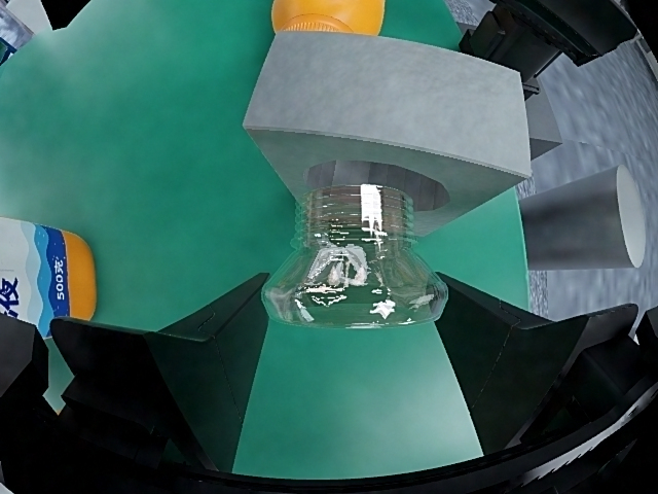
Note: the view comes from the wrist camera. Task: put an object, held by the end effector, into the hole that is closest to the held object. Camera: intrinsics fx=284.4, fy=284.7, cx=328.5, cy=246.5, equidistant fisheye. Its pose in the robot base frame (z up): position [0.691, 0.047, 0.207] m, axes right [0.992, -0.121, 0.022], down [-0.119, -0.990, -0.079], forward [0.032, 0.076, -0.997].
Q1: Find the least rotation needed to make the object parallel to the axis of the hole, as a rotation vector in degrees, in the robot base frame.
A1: [4, -1, -10]
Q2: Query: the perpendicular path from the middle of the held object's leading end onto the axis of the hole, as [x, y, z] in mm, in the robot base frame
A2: [6.8, -2.1, 1.9]
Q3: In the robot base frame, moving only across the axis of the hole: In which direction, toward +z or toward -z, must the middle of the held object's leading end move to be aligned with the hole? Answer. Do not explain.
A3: +z
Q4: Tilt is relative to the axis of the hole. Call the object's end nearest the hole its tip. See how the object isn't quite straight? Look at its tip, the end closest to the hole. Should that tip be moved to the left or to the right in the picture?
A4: Right
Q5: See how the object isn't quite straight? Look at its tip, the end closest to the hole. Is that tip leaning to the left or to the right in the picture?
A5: Left
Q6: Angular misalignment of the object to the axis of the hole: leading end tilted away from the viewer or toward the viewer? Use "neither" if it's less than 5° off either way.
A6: neither
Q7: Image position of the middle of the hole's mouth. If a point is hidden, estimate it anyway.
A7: x=375, y=191
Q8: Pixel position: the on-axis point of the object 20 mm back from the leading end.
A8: x=355, y=257
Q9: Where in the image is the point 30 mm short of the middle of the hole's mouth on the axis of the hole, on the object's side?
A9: x=363, y=270
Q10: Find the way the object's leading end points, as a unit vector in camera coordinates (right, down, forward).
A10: [0.00, -0.99, 0.15]
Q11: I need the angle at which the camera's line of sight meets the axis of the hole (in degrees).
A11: 73
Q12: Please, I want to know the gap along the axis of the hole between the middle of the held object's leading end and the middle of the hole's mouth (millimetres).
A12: 6
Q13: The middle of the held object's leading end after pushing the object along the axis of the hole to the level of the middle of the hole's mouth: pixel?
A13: x=356, y=188
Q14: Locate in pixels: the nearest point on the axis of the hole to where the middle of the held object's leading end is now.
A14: x=373, y=206
